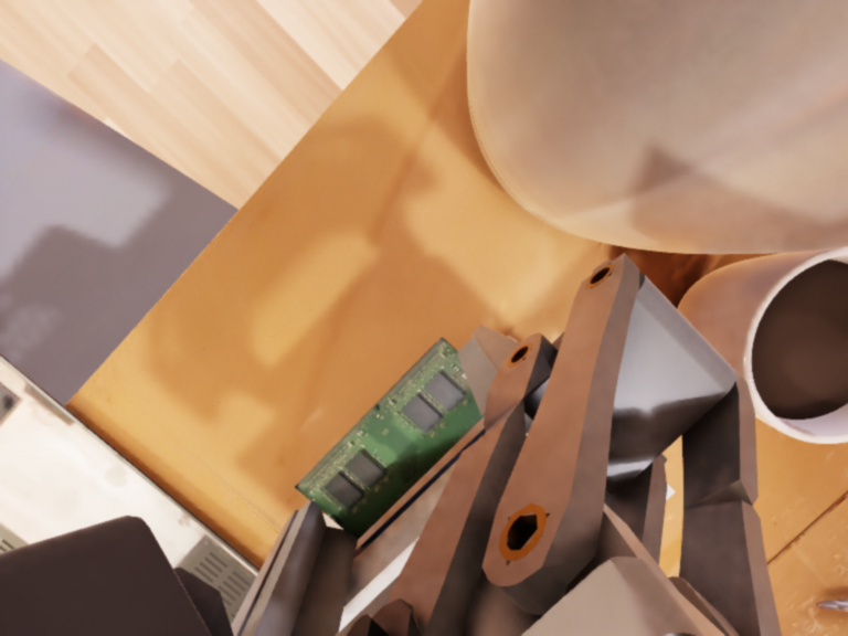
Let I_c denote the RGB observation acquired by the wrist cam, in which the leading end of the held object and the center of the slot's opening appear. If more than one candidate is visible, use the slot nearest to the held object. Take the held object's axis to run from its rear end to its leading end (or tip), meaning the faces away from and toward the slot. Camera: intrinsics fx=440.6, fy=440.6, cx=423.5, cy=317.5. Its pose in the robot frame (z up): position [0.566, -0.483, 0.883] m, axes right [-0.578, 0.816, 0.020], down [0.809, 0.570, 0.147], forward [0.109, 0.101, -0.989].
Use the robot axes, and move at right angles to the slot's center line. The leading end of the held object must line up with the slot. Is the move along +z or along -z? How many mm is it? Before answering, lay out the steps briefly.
Move toward the bottom of the picture ≈ -0.2 mm, along [0.93, -0.16, 0.33]
Move to the far side ≈ -2.4 mm, along [0.32, -0.05, -0.95]
z: -0.2 × 0.33 + -2.4 × -0.95 = 2.2 mm
Answer: +z, 2.2 mm
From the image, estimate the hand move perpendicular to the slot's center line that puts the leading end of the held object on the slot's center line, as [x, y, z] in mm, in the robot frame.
[-0.9, 0.2, 2.2]
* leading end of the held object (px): x=429, y=469
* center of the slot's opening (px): x=437, y=476
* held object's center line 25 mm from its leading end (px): x=374, y=420
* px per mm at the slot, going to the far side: 1.1
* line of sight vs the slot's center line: 68 deg
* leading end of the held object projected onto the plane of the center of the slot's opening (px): x=435, y=475
